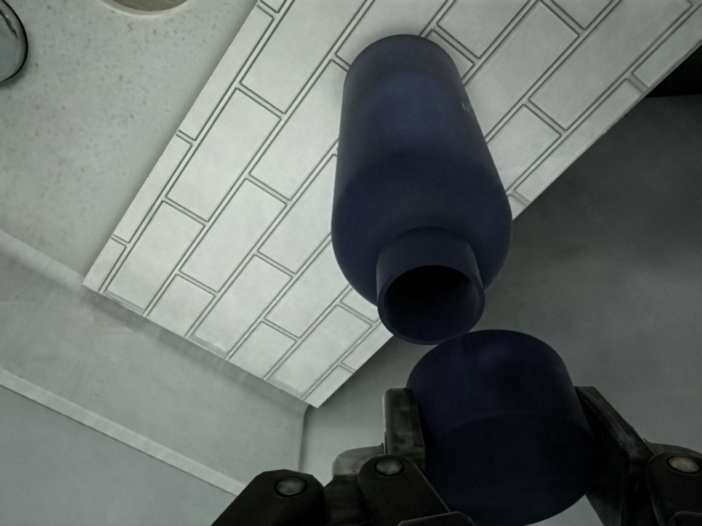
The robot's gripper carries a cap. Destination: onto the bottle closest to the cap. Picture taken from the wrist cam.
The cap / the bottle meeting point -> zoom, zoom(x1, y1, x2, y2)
zoom(230, 50, 650, 470)
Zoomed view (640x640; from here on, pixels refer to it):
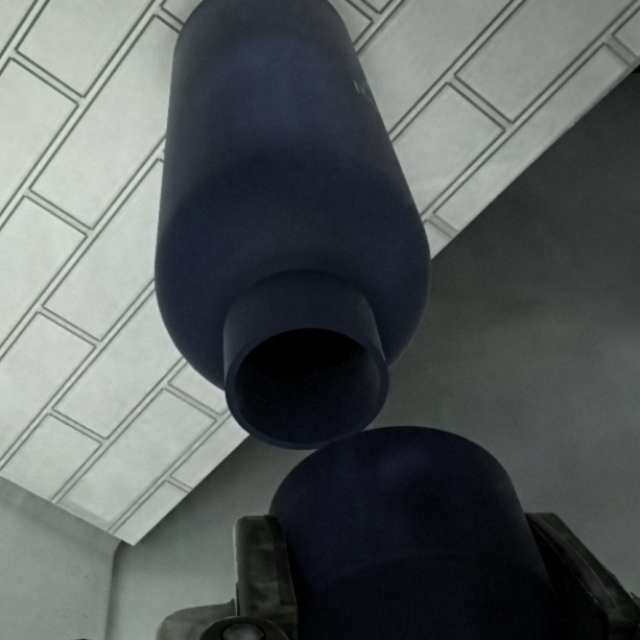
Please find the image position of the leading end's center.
(389, 516)
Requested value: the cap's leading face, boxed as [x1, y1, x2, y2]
[267, 422, 514, 598]
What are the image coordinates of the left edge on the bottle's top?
(225, 401)
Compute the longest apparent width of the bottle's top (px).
164 px
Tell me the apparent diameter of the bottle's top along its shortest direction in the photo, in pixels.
128 px
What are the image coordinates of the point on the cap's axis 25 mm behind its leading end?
(417, 636)
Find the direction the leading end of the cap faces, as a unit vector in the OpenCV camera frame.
[0.01, -0.56, 0.83]
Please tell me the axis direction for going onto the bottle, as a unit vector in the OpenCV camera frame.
[0.02, -0.56, 0.83]
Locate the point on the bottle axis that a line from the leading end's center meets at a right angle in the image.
(330, 561)
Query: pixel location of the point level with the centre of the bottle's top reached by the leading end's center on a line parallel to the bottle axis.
(352, 346)
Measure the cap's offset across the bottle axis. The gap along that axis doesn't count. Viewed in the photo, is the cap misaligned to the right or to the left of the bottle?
Right
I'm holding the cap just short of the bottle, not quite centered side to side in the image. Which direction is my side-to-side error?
Rightward.
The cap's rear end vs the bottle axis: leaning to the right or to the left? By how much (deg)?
right, 1°
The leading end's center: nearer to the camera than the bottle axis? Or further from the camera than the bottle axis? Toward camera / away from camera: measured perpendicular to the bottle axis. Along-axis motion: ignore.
nearer
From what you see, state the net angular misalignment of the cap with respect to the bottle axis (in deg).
1°
